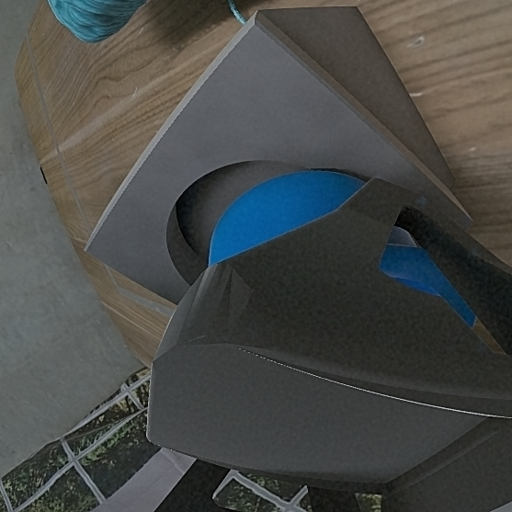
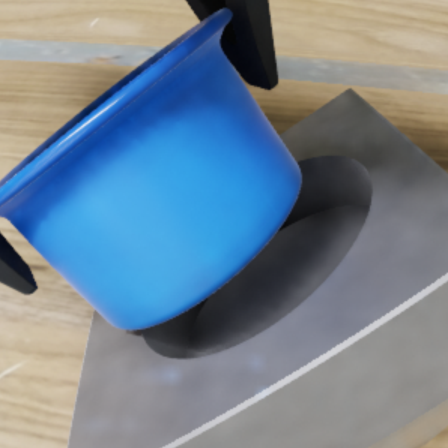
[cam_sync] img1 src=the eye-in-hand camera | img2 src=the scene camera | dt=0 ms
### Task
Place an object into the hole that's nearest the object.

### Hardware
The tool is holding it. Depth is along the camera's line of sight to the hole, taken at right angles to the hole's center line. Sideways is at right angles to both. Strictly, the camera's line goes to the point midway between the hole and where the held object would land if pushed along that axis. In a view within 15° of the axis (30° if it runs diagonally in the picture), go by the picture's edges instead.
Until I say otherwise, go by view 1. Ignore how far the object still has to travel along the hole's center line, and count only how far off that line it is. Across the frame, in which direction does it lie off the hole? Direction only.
right

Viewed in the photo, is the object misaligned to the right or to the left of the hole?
Right

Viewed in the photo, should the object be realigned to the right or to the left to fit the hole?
Left

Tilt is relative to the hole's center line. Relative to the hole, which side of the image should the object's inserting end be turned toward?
Right

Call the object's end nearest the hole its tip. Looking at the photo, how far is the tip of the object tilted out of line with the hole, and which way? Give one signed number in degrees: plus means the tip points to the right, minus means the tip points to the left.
-3°

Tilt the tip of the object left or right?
Right

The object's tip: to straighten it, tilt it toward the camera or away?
Away, by 2°.

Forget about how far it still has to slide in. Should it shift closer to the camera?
No

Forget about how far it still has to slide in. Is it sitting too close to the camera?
Yes
